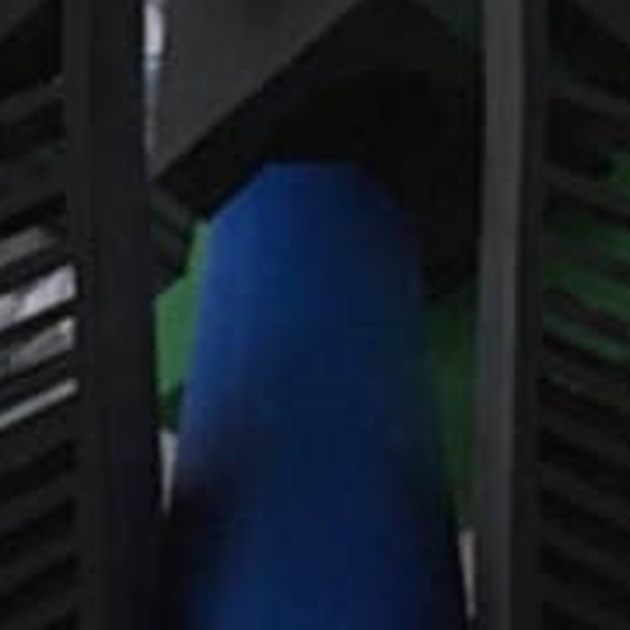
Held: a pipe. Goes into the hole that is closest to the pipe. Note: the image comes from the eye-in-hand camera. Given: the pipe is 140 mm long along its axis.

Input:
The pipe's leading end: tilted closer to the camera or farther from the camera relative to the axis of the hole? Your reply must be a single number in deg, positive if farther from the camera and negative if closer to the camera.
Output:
+16

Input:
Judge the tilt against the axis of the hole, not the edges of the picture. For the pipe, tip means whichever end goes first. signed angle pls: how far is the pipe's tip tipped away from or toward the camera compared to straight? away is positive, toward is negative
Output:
+16°

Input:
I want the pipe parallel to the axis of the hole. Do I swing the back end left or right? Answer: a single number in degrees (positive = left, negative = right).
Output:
-1

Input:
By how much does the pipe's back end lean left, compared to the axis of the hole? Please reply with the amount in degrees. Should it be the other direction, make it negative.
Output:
+1

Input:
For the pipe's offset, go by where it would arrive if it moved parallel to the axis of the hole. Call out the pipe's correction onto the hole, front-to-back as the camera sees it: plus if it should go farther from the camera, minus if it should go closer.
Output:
-3.9 mm
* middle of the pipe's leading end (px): (312, 252)
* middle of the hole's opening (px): (383, 175)
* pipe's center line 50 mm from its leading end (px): (311, 562)
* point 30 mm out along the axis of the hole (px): (406, 387)
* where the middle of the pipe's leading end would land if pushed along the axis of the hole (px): (310, 208)
